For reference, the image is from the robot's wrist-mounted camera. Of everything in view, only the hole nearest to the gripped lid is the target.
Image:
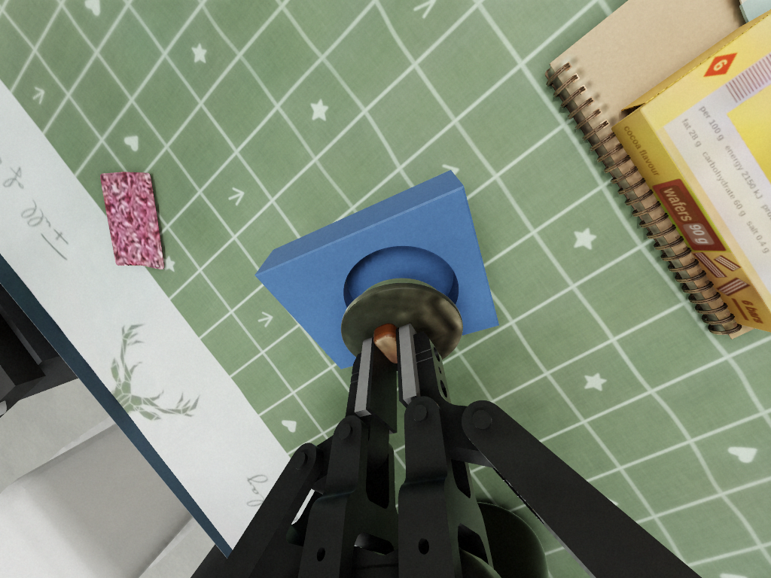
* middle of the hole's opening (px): (400, 297)
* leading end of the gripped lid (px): (400, 315)
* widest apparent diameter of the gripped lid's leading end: 93 px
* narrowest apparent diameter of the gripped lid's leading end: 68 px
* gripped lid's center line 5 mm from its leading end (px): (400, 322)
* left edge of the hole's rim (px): (344, 300)
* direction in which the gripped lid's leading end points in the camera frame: [0.02, -0.61, 0.79]
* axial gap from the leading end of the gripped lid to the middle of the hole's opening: 10.3 mm
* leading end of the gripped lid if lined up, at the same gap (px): (401, 309)
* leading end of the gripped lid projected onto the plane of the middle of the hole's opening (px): (399, 302)
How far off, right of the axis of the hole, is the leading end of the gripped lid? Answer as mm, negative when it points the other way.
-0.7
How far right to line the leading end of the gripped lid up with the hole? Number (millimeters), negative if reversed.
0.7
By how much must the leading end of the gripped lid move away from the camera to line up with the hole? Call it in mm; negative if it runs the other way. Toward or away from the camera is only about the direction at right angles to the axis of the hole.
-4.1
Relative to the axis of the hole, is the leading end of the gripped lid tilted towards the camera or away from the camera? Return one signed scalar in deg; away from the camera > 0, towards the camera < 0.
0
